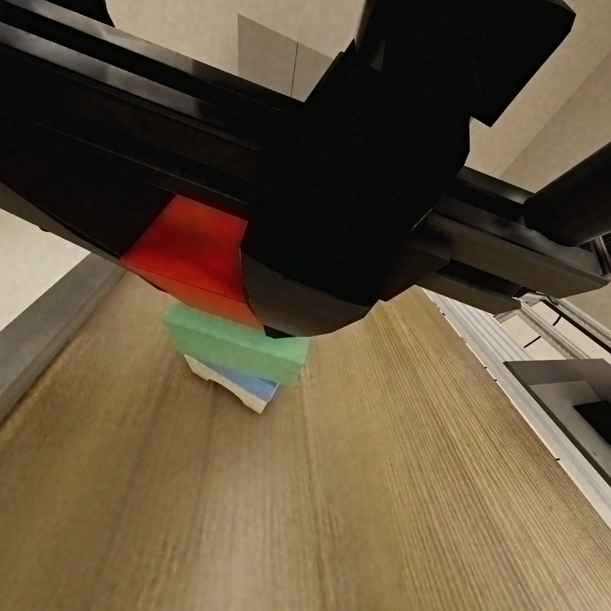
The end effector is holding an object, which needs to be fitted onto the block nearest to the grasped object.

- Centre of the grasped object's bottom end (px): (244, 284)
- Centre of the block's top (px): (249, 313)
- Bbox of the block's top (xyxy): [157, 272, 317, 364]
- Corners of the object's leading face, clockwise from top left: (224, 243), (292, 266), (267, 332), (187, 306)
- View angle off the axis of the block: 38.2°
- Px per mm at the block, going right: 2.4
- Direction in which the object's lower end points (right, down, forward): [-0.13, 0.32, 0.94]
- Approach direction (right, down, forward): [-0.25, 0.65, 0.72]
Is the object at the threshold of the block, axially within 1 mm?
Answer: No
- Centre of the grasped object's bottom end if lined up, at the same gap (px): (249, 288)
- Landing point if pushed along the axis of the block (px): (244, 309)
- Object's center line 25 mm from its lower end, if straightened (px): (244, 219)
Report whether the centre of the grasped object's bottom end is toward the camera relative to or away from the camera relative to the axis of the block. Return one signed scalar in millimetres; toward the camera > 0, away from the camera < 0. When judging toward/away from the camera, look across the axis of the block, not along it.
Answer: -1.9
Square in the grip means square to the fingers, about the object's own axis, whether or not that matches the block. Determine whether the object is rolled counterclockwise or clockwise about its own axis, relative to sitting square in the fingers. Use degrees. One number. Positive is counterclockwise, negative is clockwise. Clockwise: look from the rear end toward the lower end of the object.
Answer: 2.0
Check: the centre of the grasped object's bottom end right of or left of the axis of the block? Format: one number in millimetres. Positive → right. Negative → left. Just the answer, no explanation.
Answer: -2.0
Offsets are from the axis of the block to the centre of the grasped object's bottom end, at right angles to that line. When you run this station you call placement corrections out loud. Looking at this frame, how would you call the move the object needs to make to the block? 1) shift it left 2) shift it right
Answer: 2
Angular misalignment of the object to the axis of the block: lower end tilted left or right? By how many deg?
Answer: Right, 10.1°
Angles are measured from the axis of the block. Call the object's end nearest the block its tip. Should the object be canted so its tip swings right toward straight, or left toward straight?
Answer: Left
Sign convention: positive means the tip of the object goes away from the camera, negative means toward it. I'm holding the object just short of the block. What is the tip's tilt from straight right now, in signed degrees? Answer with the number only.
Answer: 21.5
